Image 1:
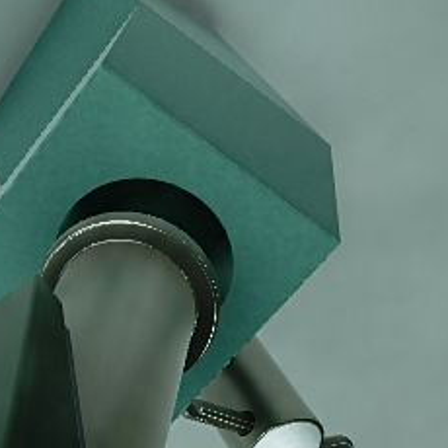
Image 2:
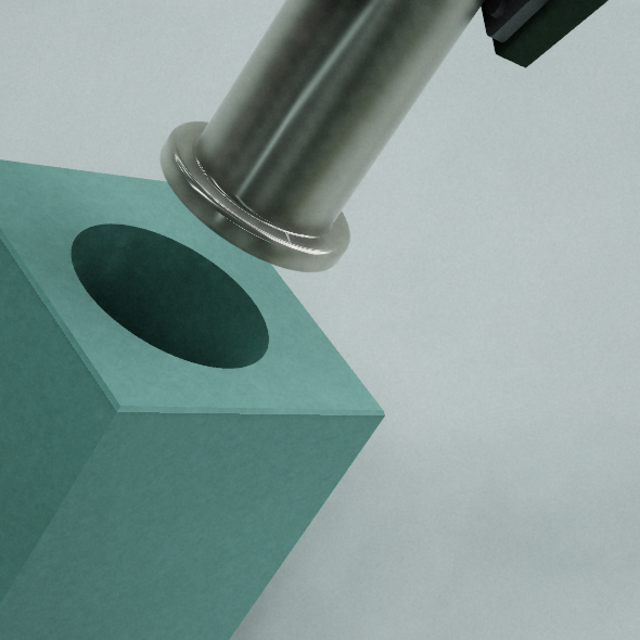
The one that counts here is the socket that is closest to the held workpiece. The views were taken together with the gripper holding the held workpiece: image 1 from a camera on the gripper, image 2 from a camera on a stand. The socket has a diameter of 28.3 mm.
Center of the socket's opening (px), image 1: x=142, y=262
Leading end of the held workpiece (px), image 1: x=129, y=295
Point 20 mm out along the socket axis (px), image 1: x=124, y=323
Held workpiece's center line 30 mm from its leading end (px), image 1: x=87, y=406
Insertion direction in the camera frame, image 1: [0.14, -0.37, 0.92]
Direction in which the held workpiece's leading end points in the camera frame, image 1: [0.16, -0.35, 0.92]
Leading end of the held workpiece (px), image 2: x=249, y=206
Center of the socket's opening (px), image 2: x=172, y=294
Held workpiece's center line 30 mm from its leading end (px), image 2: x=376, y=12
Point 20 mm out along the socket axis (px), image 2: x=245, y=173
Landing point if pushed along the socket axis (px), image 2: x=188, y=306
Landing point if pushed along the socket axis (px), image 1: x=143, y=247
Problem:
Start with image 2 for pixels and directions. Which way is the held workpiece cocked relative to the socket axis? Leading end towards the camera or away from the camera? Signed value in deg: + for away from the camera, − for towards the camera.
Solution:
-1
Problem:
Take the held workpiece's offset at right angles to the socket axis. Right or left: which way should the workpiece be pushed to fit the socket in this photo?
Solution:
It should be pushed to the left.
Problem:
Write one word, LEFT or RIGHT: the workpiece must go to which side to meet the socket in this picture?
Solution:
LEFT
